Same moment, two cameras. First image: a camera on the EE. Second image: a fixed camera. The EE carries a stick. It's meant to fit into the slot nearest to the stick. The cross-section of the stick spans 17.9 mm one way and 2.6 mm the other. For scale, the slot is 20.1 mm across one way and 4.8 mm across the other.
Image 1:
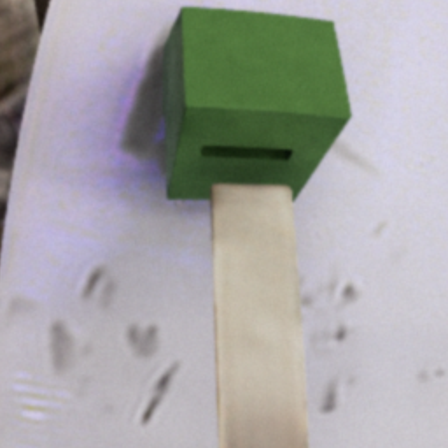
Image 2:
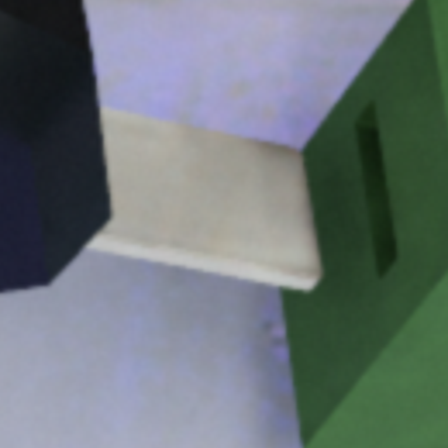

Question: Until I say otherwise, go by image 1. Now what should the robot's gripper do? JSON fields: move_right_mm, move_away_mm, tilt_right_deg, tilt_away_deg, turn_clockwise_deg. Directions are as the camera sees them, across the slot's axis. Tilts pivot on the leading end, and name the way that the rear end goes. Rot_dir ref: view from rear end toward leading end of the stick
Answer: {"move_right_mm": -0.3, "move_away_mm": -5.2, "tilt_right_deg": 1, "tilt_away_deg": 3, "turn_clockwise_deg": 5}
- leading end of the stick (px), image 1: (250, 186)
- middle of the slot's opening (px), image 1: (246, 152)
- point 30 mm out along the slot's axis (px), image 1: (256, 282)
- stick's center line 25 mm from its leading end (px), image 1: (256, 290)
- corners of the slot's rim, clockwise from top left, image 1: (201, 145), (293, 150), (287, 160), (198, 156)
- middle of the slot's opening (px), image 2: (376, 188)
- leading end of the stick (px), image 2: (309, 220)
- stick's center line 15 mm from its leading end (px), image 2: (180, 193)
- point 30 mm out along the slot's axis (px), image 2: (111, 150)
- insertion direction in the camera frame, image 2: [0.91, 0.13, 0.40]
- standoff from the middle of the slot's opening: 6 mm
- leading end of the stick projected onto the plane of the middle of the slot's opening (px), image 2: (358, 226)
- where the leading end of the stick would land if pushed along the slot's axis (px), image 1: (248, 163)
